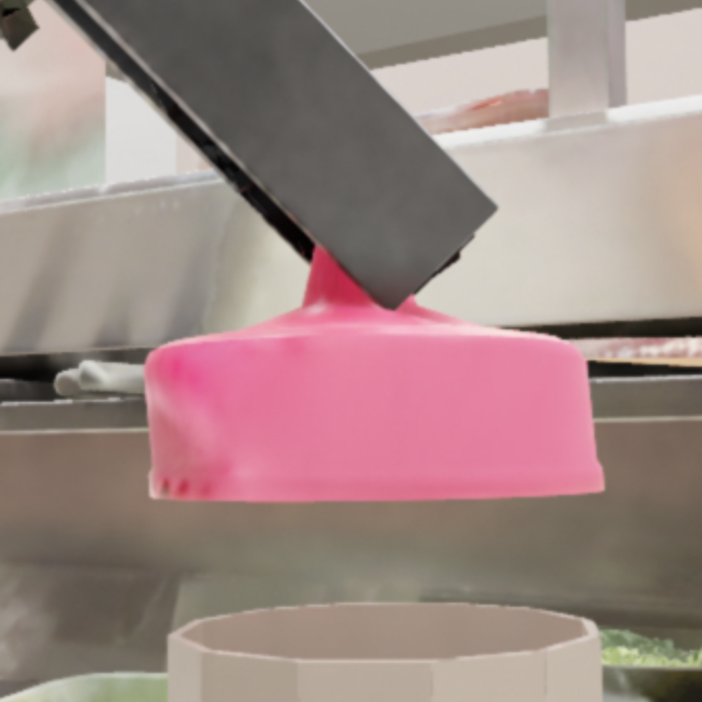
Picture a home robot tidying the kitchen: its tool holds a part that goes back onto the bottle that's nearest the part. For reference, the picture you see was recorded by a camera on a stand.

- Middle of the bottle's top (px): (385, 627)
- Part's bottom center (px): (377, 492)
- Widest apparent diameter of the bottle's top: 429 px
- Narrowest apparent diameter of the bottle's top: 60 px
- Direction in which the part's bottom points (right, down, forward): [0.02, 1.00, -0.06]
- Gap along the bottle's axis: 17 mm
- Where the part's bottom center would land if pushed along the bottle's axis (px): (378, 617)
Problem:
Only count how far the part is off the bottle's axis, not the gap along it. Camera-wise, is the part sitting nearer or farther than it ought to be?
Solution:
farther
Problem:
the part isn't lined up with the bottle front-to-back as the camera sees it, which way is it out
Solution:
back, away from the camera
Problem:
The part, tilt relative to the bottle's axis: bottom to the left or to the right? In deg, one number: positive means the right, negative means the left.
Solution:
0
